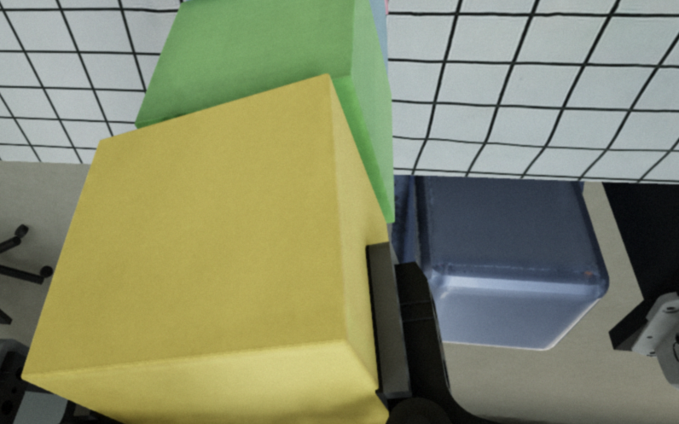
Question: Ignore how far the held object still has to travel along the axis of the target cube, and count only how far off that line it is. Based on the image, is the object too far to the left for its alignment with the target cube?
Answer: Yes

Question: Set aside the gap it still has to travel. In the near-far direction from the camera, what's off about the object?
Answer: It's too near the camera.

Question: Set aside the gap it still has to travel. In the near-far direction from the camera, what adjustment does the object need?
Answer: Move it farther from the camera.

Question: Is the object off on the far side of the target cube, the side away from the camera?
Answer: No

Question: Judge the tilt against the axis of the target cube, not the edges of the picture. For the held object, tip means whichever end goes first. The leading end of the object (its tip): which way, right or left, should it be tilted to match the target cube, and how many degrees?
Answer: Right, 5°

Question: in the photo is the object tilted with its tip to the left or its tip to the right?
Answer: left
